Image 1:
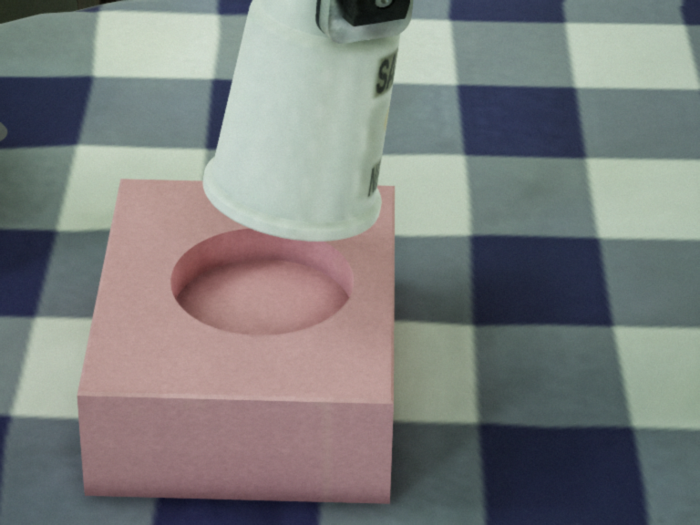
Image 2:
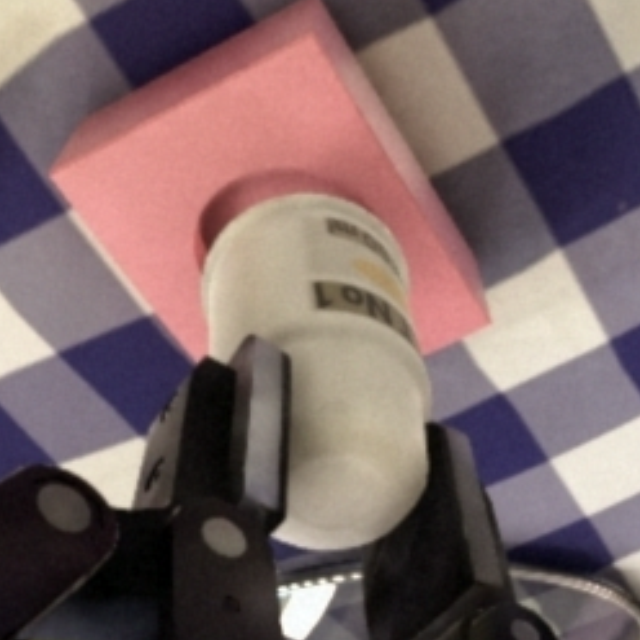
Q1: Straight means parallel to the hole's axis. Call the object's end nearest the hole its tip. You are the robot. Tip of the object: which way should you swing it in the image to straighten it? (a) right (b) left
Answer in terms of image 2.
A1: a
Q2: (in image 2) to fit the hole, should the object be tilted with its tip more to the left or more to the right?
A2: right
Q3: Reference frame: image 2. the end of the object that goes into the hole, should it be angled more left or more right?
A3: right
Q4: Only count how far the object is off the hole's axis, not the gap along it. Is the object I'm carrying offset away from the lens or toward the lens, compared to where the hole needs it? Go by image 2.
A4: It's offset toward the lens.
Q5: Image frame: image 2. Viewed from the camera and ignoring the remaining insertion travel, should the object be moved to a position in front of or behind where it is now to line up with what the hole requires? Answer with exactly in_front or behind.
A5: behind
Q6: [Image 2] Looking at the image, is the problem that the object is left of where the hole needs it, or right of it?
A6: It's right of it.
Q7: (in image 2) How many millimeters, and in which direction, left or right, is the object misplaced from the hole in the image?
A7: 4.6 mm, right
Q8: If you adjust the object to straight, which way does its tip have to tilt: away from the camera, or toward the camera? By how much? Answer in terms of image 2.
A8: Toward the camera, 11 degrees
